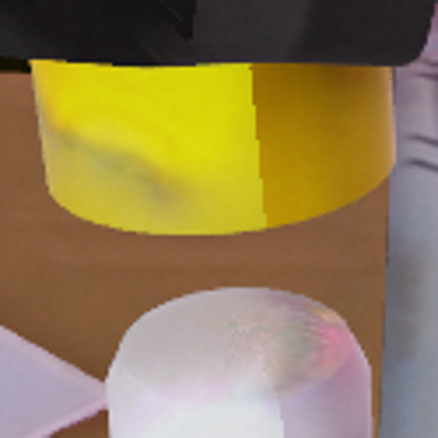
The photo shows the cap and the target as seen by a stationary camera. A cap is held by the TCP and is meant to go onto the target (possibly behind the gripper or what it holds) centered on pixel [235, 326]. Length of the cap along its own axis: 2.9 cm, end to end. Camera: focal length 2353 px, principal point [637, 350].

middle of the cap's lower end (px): [223, 163]
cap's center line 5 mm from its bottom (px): [216, 101]
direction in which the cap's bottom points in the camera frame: [0.02, 0.89, 0.46]
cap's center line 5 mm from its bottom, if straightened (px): [219, 102]
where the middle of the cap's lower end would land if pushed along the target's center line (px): [233, 327]
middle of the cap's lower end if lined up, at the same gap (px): [225, 163]
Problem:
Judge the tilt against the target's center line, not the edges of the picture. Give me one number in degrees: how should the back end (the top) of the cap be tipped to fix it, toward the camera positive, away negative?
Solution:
+4°
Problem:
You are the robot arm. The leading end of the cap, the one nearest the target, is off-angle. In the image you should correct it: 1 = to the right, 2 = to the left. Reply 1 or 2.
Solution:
2
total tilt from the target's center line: 4°
